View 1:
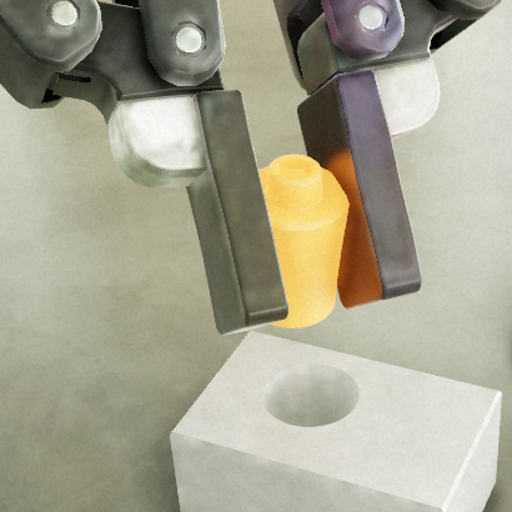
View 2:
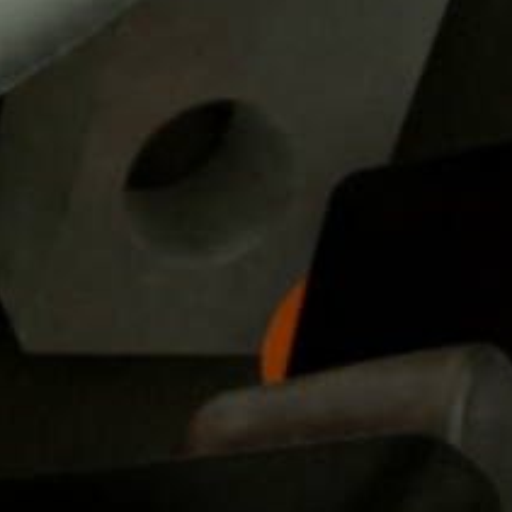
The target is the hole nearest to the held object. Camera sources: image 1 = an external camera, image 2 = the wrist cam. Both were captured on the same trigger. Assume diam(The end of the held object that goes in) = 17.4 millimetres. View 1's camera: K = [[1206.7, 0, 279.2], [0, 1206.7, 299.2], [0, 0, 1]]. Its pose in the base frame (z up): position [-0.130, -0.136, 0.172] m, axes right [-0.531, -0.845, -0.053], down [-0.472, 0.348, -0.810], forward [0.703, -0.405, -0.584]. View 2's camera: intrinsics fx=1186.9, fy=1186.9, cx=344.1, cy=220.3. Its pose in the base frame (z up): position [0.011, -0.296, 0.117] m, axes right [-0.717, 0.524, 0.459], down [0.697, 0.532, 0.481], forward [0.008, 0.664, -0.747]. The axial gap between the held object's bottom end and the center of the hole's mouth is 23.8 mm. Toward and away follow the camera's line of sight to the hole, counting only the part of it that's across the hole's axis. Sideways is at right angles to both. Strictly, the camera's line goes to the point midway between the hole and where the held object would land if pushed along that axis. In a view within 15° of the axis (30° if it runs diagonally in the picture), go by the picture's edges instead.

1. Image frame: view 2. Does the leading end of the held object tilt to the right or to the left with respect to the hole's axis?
left
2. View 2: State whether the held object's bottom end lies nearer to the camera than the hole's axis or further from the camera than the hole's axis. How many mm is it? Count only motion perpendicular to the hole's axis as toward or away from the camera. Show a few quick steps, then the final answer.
View 2: leading end at (341, 337), hole at (213, 186)
View 1: leading end at (291, 298), hole at (310, 394)
Let g be the gap along the axis, d the offset away from view 2's camera, and s the offset to the right in view 2
s ≈ 0.3 mm
In view 2 it looks 16.5 mm out along the axis: 0.59 g + 0.81 d = 16.5
In view 1 it looks 17.1 mm out along the axis: 0.76 g - 0.28 d - 0.59 s = 17.1
Solving: g = 23.8 mm, d = 3.0 mm
Answer: further, 3.0 mm
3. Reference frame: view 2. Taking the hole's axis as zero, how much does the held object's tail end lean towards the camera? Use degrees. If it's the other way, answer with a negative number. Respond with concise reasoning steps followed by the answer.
If it were straight, the held object would be seen about 46° from end-on
It's seen about 46° from end-on
Its tail end leans 46 - 46 = 0°
Answer: 0
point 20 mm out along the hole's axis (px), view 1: (306, 309)
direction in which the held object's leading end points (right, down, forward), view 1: [-0.01, 0.74, 0.67]
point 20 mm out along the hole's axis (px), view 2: (302, 295)
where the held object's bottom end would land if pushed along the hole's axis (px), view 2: (232, 203)
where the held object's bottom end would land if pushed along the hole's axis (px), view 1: (297, 400)
